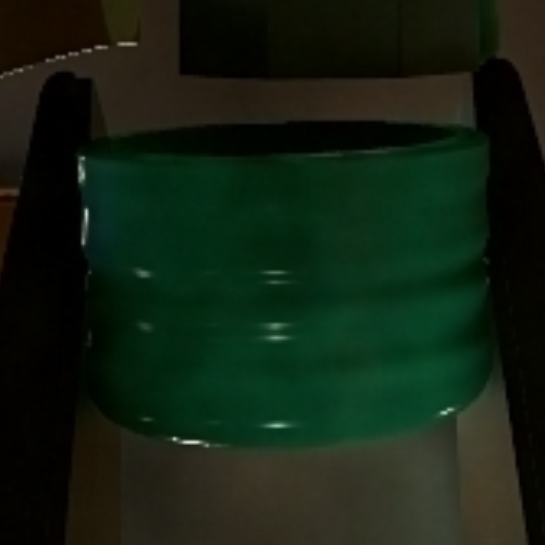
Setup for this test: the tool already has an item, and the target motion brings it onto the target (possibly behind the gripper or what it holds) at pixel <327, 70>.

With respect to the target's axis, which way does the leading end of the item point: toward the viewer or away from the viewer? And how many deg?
0°
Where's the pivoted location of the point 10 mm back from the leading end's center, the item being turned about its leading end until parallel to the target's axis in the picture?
(285, 297)
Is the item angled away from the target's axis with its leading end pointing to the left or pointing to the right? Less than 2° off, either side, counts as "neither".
neither
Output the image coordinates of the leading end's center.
(284, 136)
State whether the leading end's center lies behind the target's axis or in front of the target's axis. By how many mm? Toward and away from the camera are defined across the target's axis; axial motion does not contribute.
Unclear from this view: somewhere between 13.0 mm in front and 1.0 mm behind. I'd look again from closer, or from another side.
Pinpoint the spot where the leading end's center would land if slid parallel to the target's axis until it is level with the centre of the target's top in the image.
(283, 74)
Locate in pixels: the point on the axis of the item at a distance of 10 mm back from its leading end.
(288, 297)
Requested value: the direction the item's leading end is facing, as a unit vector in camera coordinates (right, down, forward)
[-0.03, -1.00, 0.02]
